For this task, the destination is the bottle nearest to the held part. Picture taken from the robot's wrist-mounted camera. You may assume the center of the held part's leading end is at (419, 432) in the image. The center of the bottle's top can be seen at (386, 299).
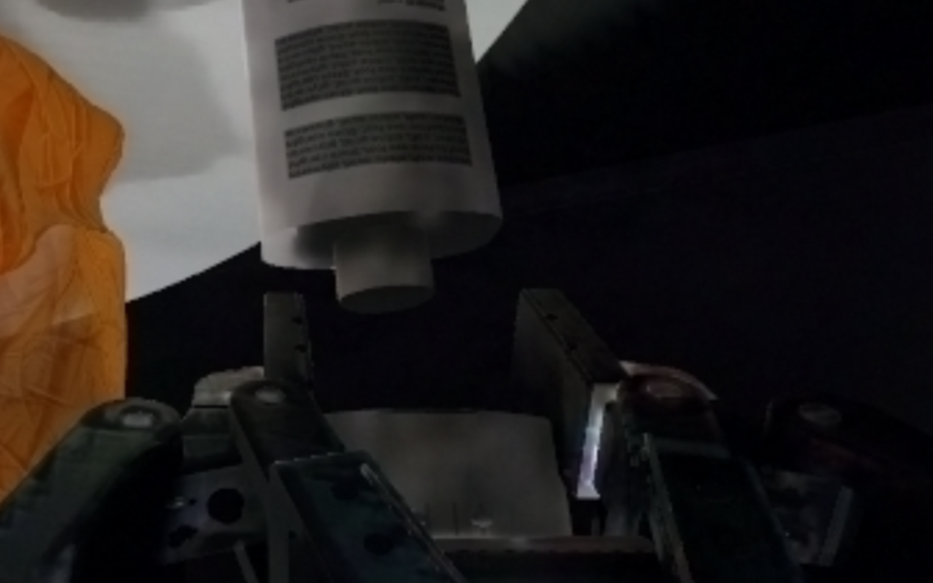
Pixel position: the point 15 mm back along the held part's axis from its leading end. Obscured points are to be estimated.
(425, 517)
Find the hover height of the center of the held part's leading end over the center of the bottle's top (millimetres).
25 mm
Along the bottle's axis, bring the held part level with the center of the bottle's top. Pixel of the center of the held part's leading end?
(401, 298)
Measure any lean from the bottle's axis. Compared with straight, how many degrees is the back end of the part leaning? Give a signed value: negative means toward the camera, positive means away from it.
-9°
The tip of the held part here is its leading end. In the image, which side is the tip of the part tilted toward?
Right
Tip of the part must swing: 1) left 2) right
1
